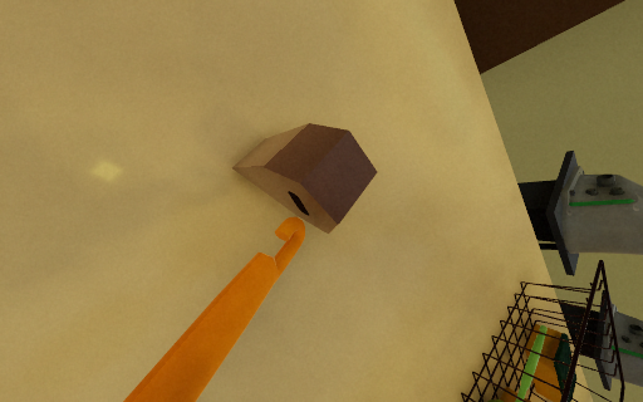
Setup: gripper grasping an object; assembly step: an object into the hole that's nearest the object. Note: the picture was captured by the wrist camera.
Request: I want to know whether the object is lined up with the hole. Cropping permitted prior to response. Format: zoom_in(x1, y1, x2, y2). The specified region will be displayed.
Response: zoom_in(140, 150, 380, 390)
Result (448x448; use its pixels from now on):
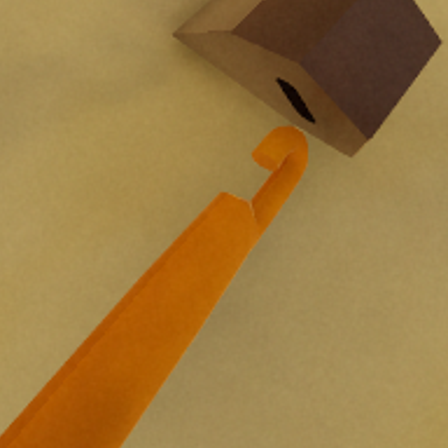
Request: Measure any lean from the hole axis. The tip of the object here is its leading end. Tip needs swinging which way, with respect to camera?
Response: Toward the camera.
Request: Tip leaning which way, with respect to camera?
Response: Away from the camera.
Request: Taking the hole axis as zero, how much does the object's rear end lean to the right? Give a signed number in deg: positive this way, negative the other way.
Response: 0.8
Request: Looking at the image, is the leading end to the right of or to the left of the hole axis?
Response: Right
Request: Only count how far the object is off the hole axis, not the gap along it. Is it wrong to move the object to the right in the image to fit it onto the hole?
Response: Yes
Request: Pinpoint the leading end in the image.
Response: (301, 137)
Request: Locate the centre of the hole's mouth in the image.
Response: (296, 101)
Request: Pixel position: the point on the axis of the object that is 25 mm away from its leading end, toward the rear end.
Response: (238, 218)
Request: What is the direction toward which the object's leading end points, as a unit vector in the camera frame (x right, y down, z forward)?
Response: [0.44, -0.58, 0.69]
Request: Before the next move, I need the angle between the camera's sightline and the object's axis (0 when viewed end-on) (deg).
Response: 55.5
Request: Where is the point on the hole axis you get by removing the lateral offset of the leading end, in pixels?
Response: (282, 118)
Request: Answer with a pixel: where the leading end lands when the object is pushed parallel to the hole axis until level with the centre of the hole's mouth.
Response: (314, 121)
